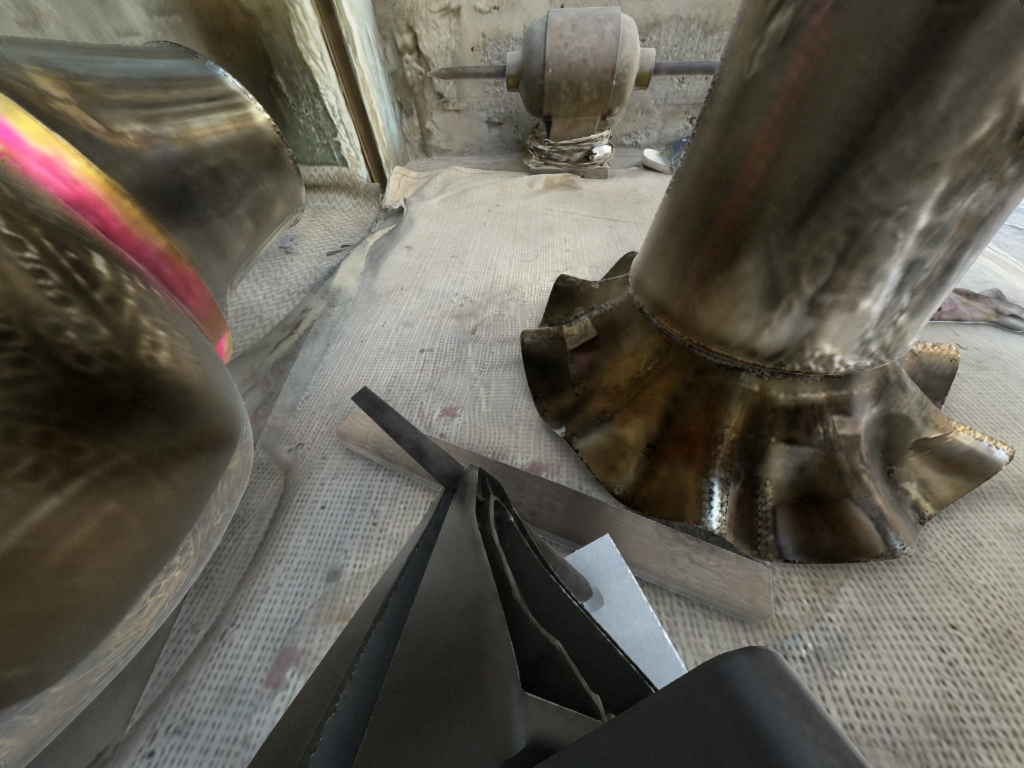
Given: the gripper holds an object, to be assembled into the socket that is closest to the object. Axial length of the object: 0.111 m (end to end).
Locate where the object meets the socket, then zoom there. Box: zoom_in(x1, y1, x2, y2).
zoom_in(530, 540, 650, 660)
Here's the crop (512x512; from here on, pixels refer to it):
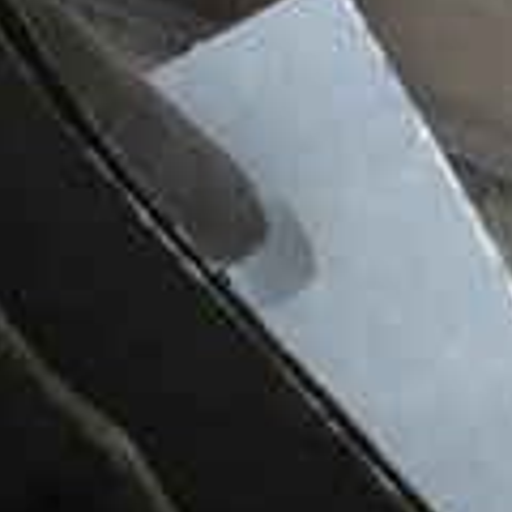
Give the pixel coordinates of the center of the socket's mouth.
(266, 253)
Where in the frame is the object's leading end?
(237, 224)
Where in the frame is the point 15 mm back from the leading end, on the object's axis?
(143, 142)
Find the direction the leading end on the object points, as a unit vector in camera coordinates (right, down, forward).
[0.62, 0.70, 0.35]
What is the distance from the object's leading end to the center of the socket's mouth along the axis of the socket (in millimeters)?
12.5
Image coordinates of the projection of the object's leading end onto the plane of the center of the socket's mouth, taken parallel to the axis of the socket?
(279, 274)
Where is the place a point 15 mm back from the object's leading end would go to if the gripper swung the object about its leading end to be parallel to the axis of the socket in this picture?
(180, 158)
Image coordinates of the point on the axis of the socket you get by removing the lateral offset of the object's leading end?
(224, 204)
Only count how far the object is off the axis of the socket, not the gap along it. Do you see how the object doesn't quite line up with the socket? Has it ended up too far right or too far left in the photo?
It's ended up too far right.
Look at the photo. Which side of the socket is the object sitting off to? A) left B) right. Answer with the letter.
B
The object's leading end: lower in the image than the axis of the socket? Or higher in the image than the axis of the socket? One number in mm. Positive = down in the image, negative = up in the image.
1.8
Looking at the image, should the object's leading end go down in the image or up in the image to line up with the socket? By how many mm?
1.8 mm up
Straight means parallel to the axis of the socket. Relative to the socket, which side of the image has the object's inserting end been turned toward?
Right
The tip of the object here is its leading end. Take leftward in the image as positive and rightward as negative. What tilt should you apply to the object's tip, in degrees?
12°
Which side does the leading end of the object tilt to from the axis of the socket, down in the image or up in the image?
Down
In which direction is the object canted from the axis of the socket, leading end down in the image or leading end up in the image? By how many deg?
8° down
